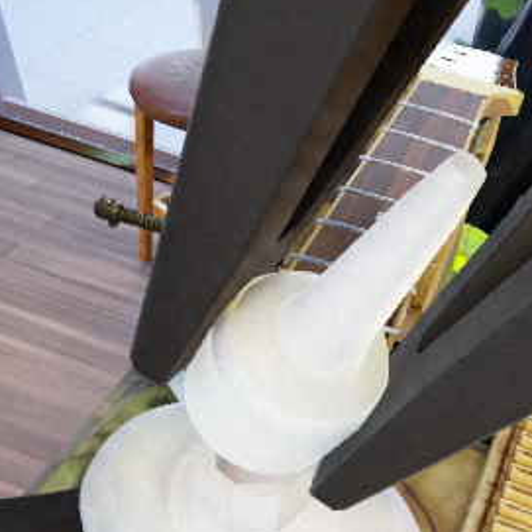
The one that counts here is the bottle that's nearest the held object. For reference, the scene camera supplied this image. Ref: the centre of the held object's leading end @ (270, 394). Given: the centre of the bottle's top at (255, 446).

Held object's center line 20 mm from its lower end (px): (358, 293)
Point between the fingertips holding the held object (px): (255, 415)
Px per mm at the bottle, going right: 10.1
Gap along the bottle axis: 6.0 mm
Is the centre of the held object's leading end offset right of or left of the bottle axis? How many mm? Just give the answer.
1.6 mm right
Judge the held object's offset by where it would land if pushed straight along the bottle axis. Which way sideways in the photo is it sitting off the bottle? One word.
right
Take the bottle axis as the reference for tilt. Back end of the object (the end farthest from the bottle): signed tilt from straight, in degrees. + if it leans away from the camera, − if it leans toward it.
-15°
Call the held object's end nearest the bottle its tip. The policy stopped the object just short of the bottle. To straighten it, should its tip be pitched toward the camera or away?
Its tip should be pitched toward the camera.
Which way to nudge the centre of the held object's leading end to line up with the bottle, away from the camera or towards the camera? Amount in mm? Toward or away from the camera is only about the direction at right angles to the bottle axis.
2.1 mm towards
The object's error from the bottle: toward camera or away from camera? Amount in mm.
Away from camera, 2.1 mm.
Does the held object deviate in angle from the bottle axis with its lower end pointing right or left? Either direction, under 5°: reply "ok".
Left
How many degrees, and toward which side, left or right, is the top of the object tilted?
19 degrees, right
